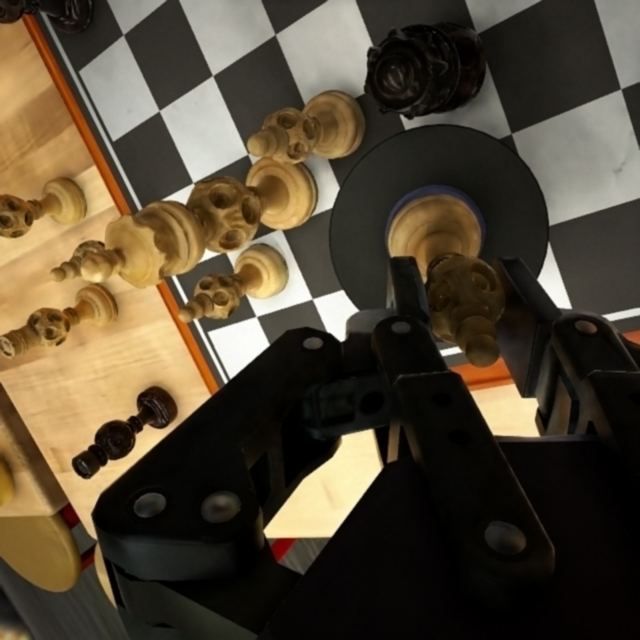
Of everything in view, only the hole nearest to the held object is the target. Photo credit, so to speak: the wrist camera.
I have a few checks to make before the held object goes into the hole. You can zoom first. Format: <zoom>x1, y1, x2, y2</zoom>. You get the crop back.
<zoom>200, 100, 560, 460</zoom>
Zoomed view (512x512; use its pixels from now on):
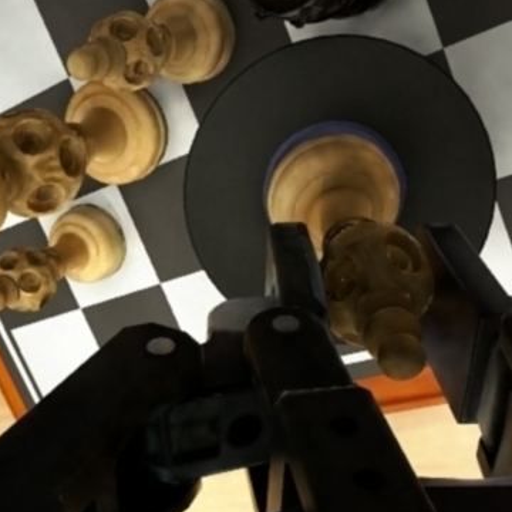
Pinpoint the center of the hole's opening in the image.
(333, 192)
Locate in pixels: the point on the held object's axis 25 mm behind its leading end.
(350, 242)
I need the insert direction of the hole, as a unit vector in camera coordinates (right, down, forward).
[0.23, -0.10, 0.97]
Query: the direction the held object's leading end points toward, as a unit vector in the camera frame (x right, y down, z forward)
[0.00, -0.52, 0.86]
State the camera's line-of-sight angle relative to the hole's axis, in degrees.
3
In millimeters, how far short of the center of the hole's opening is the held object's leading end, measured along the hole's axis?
Hard to tell when looking along the axis: roughly 0 to 14 mm. A side view would settle it.
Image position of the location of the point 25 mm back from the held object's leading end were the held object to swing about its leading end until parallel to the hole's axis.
(324, 188)
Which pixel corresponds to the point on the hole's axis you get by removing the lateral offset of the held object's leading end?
(331, 190)
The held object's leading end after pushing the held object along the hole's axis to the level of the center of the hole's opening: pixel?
(332, 194)
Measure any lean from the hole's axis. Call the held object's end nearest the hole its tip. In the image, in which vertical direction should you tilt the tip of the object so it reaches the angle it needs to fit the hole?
Down
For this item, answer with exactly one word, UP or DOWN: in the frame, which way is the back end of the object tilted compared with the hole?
DOWN
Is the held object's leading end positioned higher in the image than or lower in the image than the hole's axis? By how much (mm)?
1 mm lower
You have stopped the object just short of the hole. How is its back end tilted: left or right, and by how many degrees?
Right, 12°
